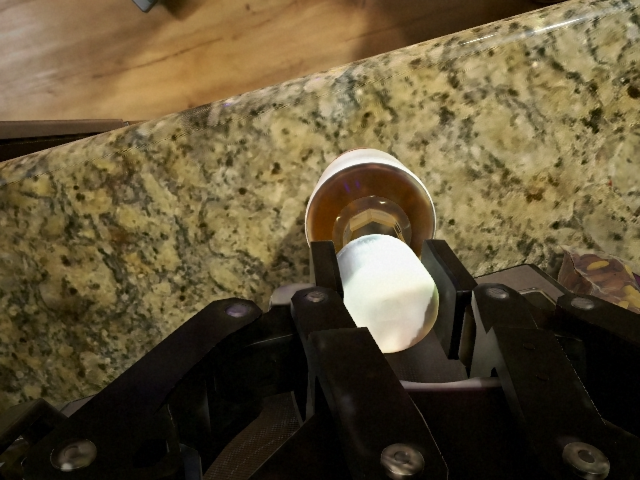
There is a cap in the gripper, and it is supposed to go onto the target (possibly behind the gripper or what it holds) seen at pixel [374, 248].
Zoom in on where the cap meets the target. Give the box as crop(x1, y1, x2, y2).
crop(270, 190, 450, 370)
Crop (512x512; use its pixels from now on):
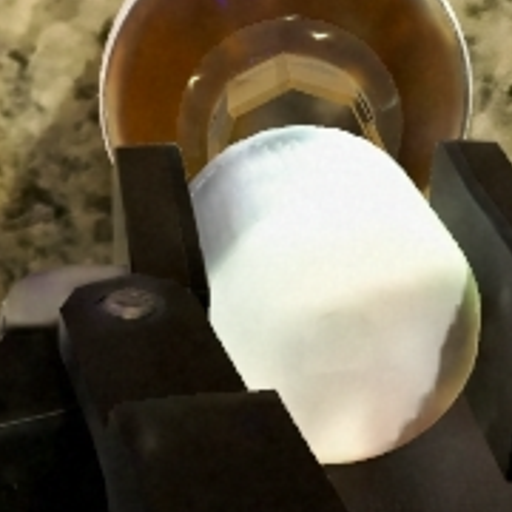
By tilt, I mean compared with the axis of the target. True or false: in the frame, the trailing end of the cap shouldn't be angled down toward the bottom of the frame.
True
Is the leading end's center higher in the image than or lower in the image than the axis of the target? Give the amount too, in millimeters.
0 mm
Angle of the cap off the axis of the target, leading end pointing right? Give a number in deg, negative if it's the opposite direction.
-6
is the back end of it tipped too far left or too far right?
right
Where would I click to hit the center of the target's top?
[298, 166]
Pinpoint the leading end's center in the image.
[297, 250]
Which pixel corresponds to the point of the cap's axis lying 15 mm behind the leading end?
[319, 307]
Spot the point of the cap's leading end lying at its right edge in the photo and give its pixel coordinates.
[429, 246]
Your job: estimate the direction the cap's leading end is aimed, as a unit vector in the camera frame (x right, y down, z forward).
[-0.06, -0.34, 0.94]
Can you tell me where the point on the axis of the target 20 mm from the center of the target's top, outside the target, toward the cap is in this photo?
[306, 204]
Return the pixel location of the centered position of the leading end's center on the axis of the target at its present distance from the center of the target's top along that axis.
[316, 246]
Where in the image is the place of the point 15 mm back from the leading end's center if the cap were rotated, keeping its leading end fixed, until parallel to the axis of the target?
[305, 292]
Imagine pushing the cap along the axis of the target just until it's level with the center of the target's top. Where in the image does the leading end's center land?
[283, 169]
